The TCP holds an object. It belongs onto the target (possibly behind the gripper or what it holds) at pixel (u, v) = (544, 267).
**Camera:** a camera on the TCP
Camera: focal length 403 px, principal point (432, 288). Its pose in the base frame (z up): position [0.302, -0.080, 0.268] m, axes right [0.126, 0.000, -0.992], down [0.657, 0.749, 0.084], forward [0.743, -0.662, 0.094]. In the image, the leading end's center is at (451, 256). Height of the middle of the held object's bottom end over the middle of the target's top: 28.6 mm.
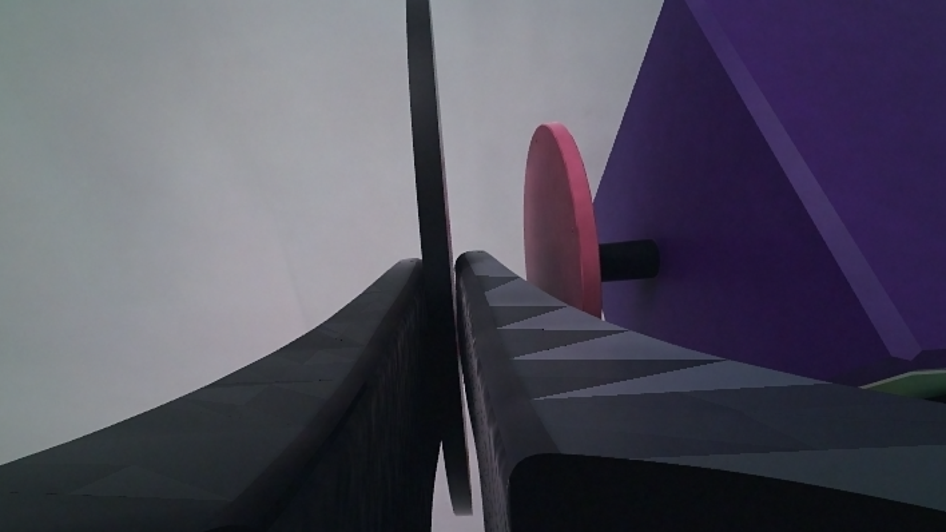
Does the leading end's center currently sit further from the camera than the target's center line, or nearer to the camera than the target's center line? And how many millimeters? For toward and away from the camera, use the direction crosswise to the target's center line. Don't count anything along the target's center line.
Hard to tell from this view: somewhere between 1.0 mm further and 11.0 mm further. I'd look again from closer, or from another side.
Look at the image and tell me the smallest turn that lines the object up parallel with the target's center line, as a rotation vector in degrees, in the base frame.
[1, 2, 0]
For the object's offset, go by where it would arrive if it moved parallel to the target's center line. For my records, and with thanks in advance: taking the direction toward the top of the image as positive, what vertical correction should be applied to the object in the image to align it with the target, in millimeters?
-6.3 mm
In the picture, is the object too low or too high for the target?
It's too high in the picture.
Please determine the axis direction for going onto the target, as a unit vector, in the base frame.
[0.00, 0.00, -1.00]
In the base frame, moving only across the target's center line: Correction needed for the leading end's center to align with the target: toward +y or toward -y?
+y
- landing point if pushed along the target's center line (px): (539, 248)
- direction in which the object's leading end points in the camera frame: [0.99, -0.08, -0.06]
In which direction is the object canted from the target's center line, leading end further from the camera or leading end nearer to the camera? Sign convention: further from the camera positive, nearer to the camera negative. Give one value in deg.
2
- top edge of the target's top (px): (533, 130)
